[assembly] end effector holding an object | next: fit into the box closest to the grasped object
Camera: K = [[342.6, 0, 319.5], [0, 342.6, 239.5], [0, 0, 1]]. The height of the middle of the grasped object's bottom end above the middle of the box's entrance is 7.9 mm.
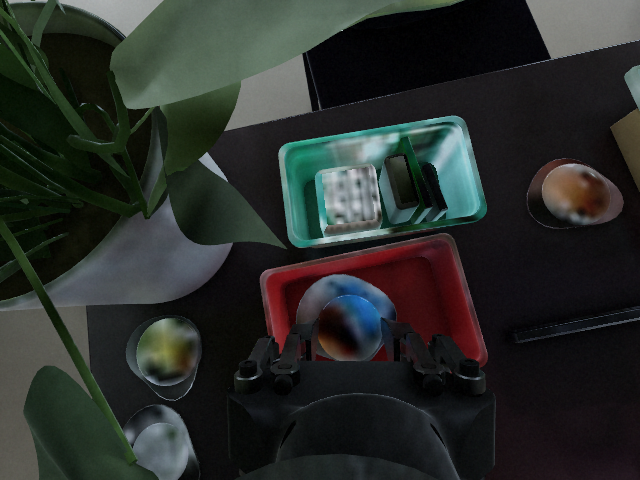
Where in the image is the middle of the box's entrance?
x=368, y=316

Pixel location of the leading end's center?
x=346, y=317

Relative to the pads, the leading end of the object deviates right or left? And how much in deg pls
Unclear from this view: somewhere between 10° left and 23° right. A closer look or another angle would help.

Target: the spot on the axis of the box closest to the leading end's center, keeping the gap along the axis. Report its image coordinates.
x=369, y=316

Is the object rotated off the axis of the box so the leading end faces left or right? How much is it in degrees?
Hard to tell from this view: probably between 30° left and 4° right. I'd look again from closer, or from another side.

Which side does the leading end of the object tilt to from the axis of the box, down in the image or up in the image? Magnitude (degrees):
Hard to tell from this view: somewhere between 5° up and 28° down. I'd look again from closer, or from another side.

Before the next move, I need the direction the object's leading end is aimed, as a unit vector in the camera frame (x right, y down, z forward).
[0.07, 0.20, 0.98]

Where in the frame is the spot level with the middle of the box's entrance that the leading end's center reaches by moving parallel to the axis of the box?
x=346, y=317
